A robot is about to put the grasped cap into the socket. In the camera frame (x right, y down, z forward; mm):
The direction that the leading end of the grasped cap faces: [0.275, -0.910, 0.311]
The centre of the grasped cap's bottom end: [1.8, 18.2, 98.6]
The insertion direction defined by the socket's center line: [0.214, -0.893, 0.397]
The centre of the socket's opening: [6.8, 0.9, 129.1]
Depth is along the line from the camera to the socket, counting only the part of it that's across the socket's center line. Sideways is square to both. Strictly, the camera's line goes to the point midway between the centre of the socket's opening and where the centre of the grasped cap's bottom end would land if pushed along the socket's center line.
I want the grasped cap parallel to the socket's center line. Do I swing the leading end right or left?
Left
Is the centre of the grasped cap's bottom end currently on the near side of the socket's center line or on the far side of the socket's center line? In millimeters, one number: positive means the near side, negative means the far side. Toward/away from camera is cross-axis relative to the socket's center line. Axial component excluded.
20.8
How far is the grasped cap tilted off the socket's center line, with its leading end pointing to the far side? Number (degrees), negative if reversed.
-5
